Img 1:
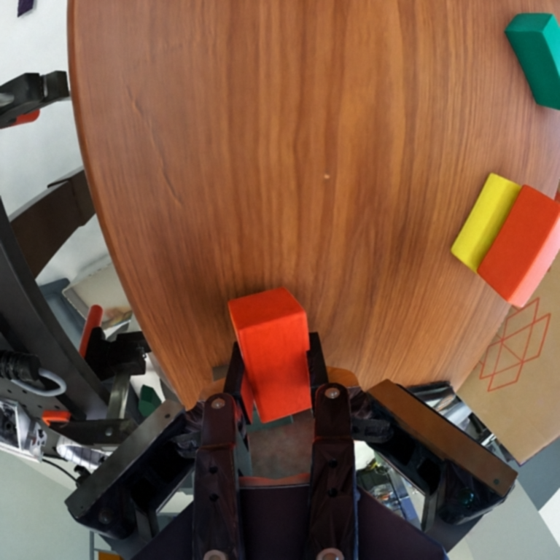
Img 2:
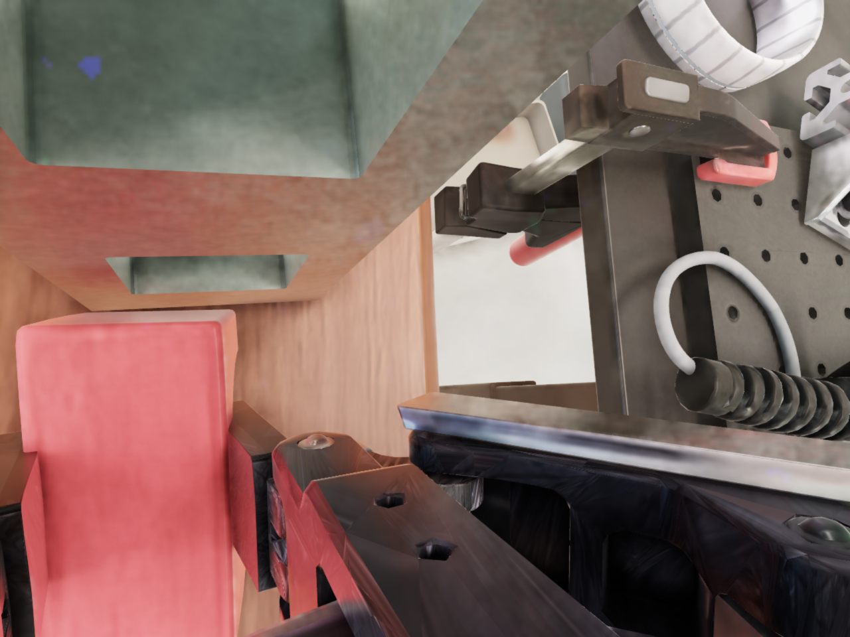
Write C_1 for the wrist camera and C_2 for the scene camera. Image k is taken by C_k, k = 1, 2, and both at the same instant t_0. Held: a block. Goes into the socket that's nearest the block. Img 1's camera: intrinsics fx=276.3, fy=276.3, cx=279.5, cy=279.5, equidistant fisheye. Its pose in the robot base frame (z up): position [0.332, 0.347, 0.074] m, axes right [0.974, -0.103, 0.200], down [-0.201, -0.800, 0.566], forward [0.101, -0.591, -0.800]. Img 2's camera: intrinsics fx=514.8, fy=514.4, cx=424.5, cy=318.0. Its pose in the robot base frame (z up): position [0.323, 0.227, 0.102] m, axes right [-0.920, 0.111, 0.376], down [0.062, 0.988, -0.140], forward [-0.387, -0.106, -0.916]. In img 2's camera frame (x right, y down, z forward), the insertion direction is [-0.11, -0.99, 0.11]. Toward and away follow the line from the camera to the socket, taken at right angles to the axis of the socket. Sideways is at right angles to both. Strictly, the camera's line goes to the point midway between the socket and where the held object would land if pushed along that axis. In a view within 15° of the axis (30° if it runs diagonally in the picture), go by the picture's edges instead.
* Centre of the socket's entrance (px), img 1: (260, 405)
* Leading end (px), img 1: (280, 398)
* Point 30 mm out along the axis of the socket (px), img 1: (251, 377)
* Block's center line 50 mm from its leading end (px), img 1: (266, 324)
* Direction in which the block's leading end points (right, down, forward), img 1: [0.12, 0.91, 0.40]
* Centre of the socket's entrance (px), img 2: (213, 276)
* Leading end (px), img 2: (144, 314)
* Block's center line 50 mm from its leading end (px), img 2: (159, 575)
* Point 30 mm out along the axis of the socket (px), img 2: (224, 429)
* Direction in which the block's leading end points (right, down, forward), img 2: [-0.01, -1.00, -0.09]
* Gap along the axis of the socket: 7 mm
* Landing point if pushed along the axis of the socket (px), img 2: (142, 275)
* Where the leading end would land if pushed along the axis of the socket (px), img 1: (281, 404)
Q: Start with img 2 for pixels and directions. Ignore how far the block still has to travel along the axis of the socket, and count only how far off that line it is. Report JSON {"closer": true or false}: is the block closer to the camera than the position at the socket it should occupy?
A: {"closer": true}
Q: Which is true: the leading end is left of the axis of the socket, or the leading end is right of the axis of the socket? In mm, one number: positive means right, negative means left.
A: -12
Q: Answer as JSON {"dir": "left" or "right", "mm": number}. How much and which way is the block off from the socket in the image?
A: {"dir": "left", "mm": 12}
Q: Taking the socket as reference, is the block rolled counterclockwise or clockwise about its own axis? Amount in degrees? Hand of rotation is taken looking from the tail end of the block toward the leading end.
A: Counterclockwise, 8 degrees
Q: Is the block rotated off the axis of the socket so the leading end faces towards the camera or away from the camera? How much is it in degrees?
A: Towards, 13 degrees
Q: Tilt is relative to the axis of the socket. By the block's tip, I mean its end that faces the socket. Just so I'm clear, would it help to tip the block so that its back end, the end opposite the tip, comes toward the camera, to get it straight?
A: Yes
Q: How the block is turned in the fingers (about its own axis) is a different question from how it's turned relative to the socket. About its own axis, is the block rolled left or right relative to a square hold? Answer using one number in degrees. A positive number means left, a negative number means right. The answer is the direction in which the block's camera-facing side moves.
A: 17
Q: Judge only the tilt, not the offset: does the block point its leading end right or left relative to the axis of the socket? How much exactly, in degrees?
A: Right, 1 degree
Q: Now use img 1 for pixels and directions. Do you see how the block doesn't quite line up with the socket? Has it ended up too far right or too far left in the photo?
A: It's ended up too far right.
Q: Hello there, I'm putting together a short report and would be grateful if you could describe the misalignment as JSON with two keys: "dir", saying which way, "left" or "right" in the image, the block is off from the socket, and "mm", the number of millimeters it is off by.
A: {"dir": "right", "mm": 12}
